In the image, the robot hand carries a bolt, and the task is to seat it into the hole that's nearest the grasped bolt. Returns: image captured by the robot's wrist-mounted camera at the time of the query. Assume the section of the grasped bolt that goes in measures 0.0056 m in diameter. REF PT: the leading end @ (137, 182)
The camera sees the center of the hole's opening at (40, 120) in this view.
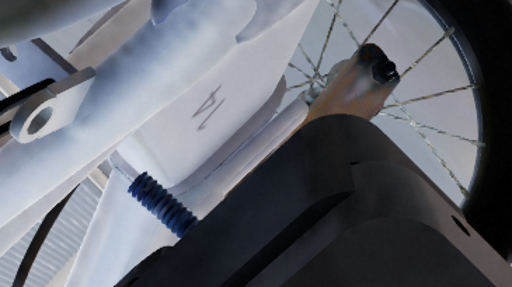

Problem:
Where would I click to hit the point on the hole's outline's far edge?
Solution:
(45, 125)

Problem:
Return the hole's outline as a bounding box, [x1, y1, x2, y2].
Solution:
[27, 107, 52, 134]

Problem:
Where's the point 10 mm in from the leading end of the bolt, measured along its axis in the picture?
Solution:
(175, 216)

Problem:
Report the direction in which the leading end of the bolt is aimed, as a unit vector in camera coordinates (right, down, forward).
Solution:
[-0.73, -0.66, 0.18]

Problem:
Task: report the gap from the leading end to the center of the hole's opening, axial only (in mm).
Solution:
25.8

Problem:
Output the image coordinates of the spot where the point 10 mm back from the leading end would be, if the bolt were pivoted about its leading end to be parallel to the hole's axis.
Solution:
(174, 216)

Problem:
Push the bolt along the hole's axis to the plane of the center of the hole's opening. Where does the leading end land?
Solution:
(44, 97)

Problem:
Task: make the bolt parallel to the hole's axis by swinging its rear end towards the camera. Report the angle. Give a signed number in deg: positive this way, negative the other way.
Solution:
1

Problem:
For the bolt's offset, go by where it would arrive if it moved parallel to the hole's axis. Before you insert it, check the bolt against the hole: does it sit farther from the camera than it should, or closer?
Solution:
Closer
